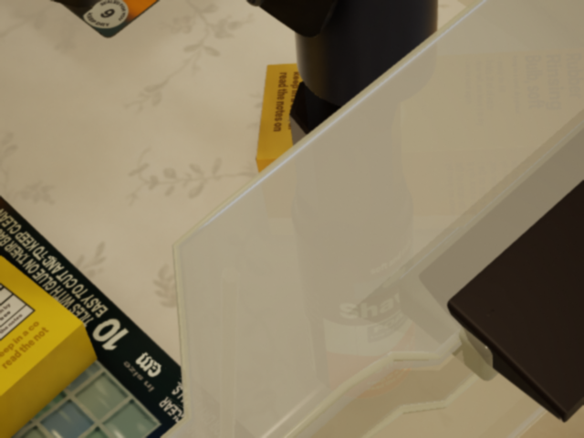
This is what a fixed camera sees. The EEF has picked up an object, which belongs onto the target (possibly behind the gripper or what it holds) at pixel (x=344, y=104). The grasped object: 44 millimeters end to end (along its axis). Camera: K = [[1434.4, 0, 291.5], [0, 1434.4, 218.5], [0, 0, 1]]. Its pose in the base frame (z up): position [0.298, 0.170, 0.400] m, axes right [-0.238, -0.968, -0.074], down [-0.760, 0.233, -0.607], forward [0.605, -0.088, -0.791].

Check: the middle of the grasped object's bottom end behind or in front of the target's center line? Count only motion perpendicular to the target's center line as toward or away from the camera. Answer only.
In front

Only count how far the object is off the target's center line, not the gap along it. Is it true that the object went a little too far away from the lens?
No

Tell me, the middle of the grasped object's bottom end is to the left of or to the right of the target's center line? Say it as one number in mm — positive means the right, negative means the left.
+6.3

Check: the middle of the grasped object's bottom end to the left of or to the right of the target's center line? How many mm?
Right, 6.3 mm

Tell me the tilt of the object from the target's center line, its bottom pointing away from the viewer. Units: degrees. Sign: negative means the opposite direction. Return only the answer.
-0.5

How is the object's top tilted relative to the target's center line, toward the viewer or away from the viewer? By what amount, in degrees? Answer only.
Away, 0.5 degrees

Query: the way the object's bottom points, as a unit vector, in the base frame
[-0.01, 0.02, -1.00]

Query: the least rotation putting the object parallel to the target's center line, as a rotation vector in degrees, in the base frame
[-1, 0, 0]

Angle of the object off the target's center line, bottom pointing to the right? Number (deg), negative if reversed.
-0.9

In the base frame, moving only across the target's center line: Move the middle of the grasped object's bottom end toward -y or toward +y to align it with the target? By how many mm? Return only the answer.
+y, 5.6 mm

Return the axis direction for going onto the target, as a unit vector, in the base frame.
[0.00, 0.00, -1.00]

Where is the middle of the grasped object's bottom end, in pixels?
[366, 57]

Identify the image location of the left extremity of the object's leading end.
[296, 61]

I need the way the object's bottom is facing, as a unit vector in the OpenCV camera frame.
[0.06, 0.62, 0.79]

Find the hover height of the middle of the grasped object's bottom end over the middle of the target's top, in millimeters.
19.5 mm

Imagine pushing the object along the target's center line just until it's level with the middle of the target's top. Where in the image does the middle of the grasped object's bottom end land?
[369, 110]

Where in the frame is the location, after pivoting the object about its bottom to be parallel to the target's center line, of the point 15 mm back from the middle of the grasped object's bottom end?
[364, 14]

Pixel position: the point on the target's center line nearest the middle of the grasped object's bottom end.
[340, 52]
